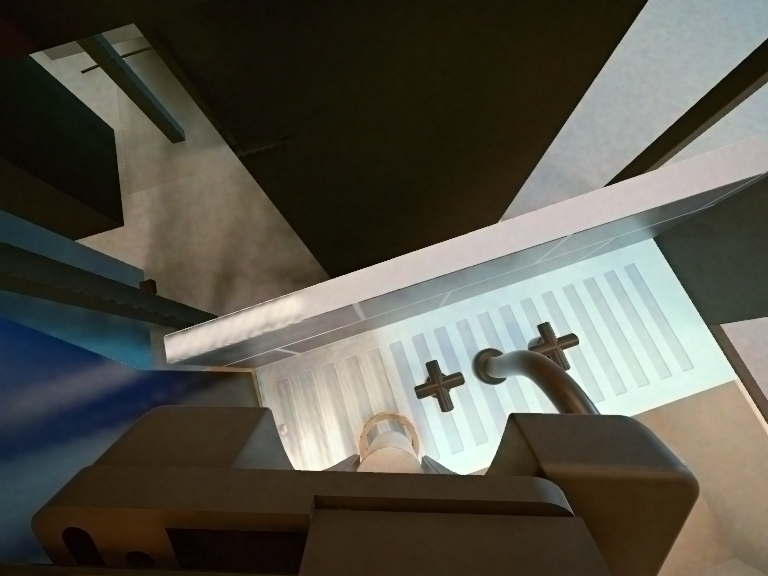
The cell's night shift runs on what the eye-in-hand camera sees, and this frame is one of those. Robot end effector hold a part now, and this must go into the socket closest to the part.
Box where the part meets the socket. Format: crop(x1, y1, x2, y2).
crop(350, 380, 470, 500)
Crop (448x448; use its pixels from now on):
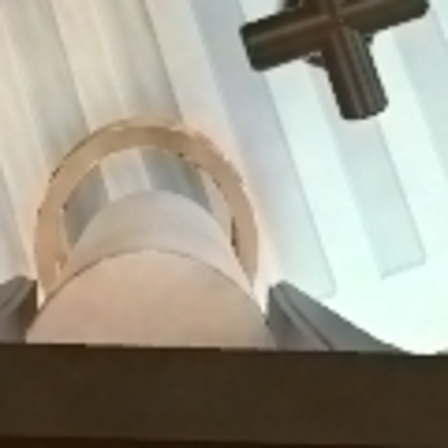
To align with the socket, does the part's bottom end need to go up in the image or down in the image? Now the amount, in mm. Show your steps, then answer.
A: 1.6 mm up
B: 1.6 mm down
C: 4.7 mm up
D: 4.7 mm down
Leading end at (153, 282), socket at (146, 245)
Gap along the axis ≈ 6.0 mm
Pushed straight in, it lands at (154, 274)
Its miss has a component of 29.2 px down in the image
Scale that way ≈ 6.15 px/mm
Offset = 29.2 / 6.15 = 4.7 mm
Final answer: C
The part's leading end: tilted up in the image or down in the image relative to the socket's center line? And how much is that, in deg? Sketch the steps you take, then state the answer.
Leading end at (153, 282)
50 mm back along its center line: (152, 336)
If it were straight, that would be at (150, 373)
The difference has a component of 36.4 px up in the image
At about 8.42 px/mm, that's 36.4 / 8.42 = 4.3 mm
Its tail end leans asin(4.3 / 50) = 5° that way, so its leading end points down in the image
Final answer: Down, 5 deg
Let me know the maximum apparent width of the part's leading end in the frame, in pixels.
190 px
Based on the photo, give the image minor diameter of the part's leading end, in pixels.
168 px
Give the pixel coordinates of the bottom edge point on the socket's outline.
(146, 347)
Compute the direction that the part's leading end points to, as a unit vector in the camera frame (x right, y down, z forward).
[0.02, 0.35, 0.94]
